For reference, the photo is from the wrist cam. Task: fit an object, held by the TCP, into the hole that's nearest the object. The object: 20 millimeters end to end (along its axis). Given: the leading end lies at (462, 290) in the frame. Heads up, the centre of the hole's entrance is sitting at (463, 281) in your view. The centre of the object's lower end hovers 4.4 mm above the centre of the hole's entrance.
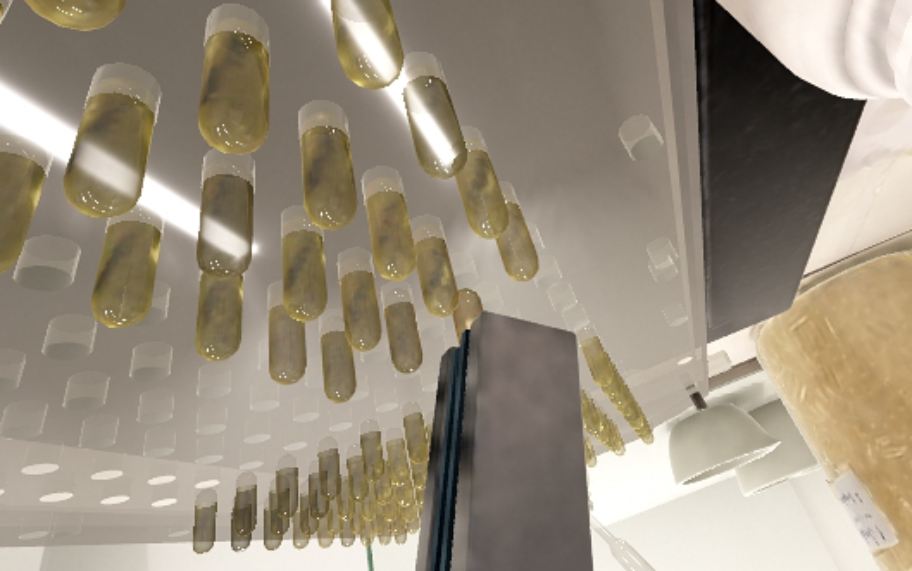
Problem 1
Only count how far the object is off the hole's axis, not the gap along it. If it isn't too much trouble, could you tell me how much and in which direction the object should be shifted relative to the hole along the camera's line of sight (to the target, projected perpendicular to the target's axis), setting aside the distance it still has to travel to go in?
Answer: 4 mm away from the camera

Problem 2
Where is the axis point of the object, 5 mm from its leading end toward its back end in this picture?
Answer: (468, 312)

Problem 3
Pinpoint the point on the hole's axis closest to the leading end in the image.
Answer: (468, 298)

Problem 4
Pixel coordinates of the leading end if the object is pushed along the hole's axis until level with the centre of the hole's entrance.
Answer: (457, 272)

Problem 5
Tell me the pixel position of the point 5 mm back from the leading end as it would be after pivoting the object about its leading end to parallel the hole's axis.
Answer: (468, 311)
